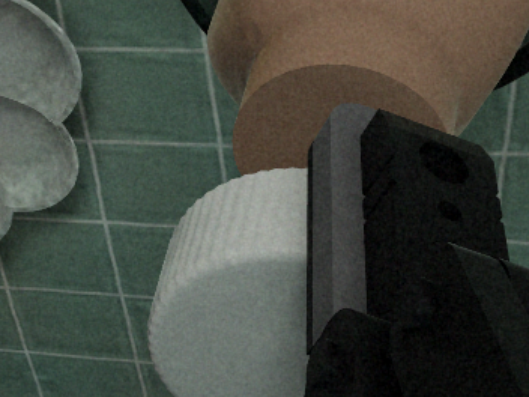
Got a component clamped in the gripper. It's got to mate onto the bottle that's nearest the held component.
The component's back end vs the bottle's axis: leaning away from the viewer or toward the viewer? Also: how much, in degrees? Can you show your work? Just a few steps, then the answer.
Leading end at (312, 280)
10 mm back along its center line: (302, 333)
If it were straight, that would be at (301, 334)
The difference has a component of 1.1 px toward the viewer
At about 4.95 px/mm, that's 1.1 / 4.95 = 0.2 mm
Its back end leans asin(0.2 / 10) = 1° that way, so its leading end points away from the viewer
Answer: 1 degree toward

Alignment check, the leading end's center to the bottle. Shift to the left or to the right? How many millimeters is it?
0.4 mm right

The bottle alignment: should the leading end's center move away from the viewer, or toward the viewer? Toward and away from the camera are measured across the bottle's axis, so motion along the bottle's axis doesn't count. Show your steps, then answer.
Leading end at (312, 280), bottle at (339, 154)
Gap along the axis ≈ 30.0 mm
Pushed straight on, it lands at (339, 143)
Its miss has a component of 10.3 px toward the viewer
Scale that way ≈ 4.87 px/mm
Offset = 10.3 / 4.87 = 2.1 mm
Answer: away
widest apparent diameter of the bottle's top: 222 px
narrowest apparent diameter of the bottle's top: 168 px
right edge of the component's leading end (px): (460, 309)
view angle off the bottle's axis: 40 degrees
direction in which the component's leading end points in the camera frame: [0.20, -0.65, 0.73]
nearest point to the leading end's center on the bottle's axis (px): (313, 291)
